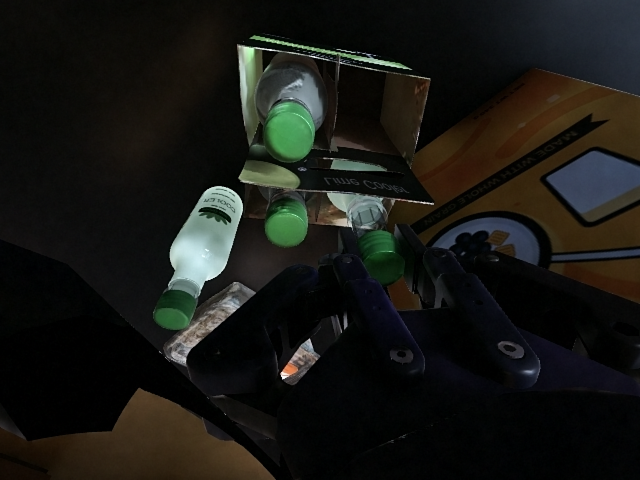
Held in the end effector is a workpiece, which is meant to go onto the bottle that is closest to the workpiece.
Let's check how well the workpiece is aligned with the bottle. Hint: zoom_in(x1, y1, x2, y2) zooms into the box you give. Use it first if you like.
zoom_in(330, 180, 440, 290)
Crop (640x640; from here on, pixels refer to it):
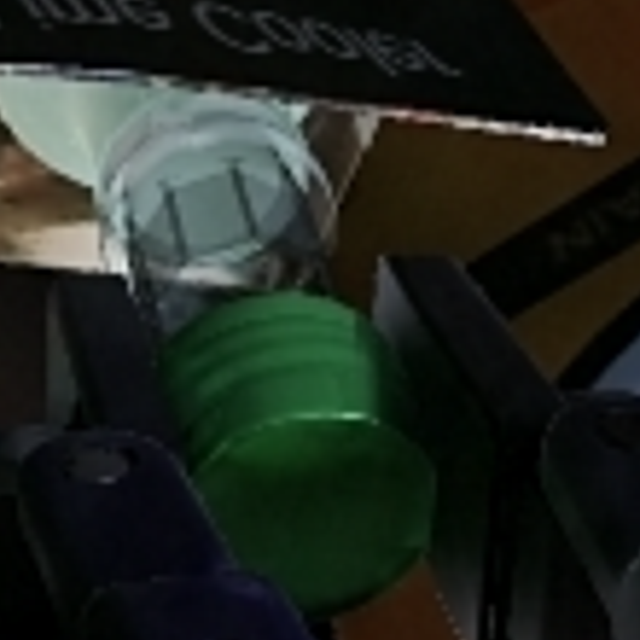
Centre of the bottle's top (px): (242, 317)
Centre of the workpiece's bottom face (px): (262, 400)
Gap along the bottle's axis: 18 mm
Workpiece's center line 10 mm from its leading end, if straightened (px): (282, 469)
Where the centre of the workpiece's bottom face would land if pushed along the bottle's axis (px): (230, 291)
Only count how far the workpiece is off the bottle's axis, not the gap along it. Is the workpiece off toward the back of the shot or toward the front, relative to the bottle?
Toward the front
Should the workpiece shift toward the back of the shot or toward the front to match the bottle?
Toward the back
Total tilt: 2°
